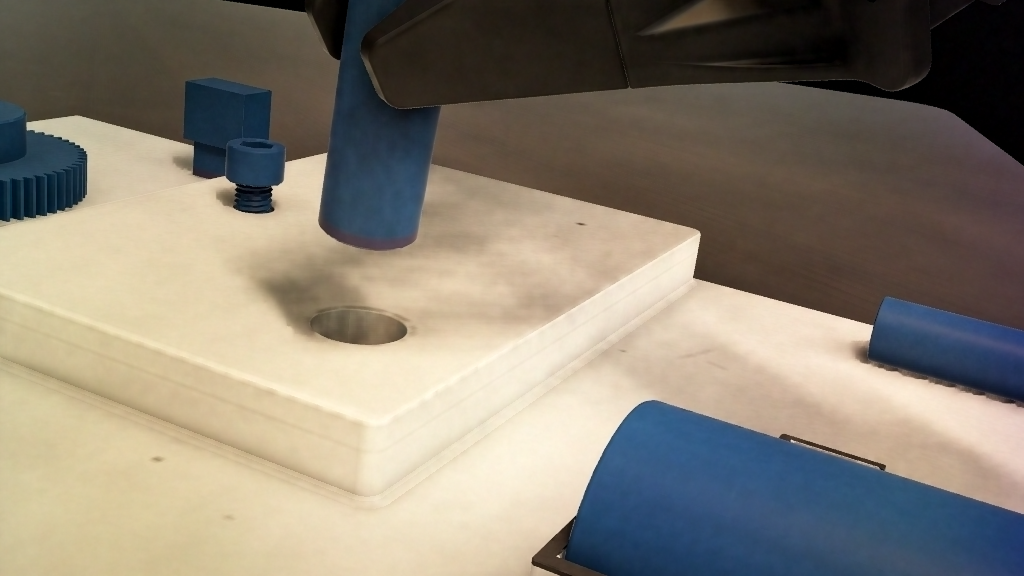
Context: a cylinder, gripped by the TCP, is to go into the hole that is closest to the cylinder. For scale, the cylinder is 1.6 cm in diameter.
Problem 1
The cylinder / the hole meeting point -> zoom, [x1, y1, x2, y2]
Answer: [110, 0, 590, 480]
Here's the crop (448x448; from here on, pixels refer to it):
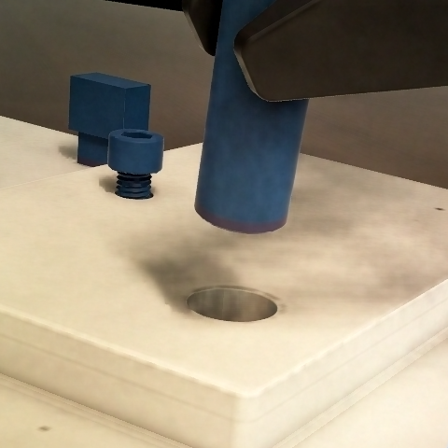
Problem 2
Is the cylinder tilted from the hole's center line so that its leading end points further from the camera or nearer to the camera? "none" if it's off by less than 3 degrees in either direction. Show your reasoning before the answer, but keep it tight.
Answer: If it were straight, the cylinder would be seen about 73° from end-on
It's seen about 65° from end-on
Its top leans 73 - 65 = 8° nearer to the camera, so its leading end points further from the camera
Final answer: Further
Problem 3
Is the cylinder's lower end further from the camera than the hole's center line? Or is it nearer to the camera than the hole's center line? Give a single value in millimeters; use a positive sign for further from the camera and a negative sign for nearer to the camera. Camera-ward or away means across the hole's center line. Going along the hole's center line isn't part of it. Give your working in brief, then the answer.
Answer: Leading end at [240, 213], hole at [232, 304]
Gap along the axis ≈ 21.4 mm
Pushed straight in, it lands at [230, 328]
Its miss has a component of 24.8 px nearer to the camera
Scale that way ≈ 2.03 px/mm
Offset = 24.8 / 2.03 = 12.2 mm
Final answer: -12.2
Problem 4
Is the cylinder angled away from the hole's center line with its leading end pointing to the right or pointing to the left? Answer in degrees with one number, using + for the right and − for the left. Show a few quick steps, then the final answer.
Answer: Leading end at [240, 213]
20 mm back along its center line: [258, 104]
If it were straight, that would be at [251, 98]
The difference has a component of 7.6 px to the right
At about 6.1 px/mm, that's 7.6 / 6.1 = 1.2 mm
Its top leans asin(1.2 / 20) = 3° that way, so its leading end points to the left
Final answer: -3
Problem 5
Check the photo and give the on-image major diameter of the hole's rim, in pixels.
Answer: 90 px
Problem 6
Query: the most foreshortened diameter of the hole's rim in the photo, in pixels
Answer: 32 px
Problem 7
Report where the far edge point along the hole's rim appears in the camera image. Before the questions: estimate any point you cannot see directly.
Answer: [233, 288]
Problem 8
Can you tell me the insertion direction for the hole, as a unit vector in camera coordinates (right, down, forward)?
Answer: [-0.13, 0.94, 0.32]
